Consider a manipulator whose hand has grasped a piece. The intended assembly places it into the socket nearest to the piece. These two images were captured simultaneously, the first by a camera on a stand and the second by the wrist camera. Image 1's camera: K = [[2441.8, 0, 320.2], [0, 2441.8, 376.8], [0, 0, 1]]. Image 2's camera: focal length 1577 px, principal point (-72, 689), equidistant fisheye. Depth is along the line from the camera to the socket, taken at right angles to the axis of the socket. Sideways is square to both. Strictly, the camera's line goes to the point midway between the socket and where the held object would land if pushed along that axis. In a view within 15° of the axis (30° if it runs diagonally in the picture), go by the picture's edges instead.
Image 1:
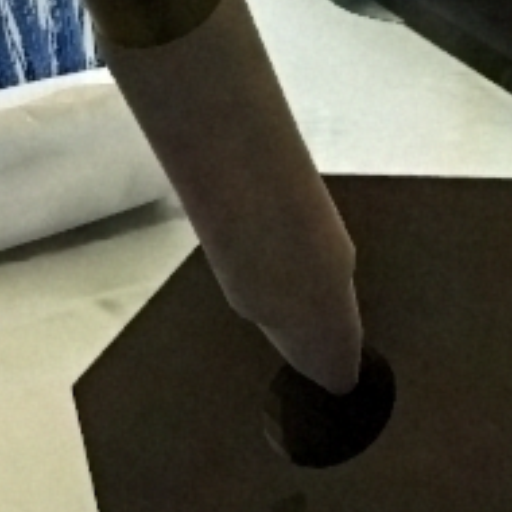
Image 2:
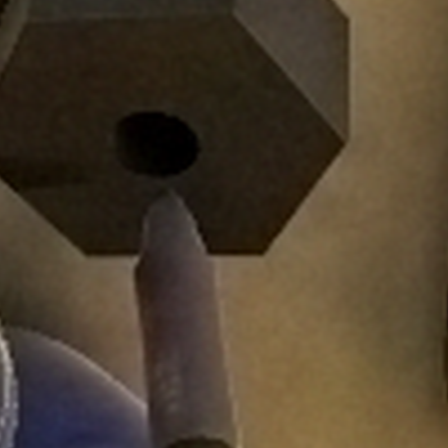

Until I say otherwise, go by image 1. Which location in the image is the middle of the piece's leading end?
(343, 382)

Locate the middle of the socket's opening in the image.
(328, 402)

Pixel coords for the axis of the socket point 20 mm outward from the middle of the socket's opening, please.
(235, 297)

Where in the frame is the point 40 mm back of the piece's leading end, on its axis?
(195, 71)

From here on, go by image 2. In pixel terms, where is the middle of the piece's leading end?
(164, 193)

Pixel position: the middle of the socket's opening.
(154, 145)

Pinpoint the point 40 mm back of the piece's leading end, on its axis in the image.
(191, 411)

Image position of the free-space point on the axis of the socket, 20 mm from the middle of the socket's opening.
(141, 246)

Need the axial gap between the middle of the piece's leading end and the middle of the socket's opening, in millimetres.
5.9 mm

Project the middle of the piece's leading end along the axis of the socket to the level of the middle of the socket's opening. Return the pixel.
(168, 164)

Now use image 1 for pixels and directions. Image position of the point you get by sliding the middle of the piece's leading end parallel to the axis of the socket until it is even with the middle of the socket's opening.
(368, 412)

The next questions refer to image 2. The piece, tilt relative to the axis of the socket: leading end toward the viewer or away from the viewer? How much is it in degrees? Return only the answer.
Away, 3°

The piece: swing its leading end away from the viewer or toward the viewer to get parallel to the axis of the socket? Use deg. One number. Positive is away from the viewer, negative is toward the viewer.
-3

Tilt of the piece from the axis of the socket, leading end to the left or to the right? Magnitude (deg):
Left, 9°

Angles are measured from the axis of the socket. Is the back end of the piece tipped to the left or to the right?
right

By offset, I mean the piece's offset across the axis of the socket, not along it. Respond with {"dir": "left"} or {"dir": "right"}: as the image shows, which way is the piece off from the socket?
{"dir": "right"}

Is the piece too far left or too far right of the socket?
right

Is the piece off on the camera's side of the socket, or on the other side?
the other side

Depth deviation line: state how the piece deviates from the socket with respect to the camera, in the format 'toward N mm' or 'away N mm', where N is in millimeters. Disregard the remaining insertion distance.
away 3.5 mm

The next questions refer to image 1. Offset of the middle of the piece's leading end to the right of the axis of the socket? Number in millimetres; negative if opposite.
2.1

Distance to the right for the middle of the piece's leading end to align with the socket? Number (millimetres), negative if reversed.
-2.1
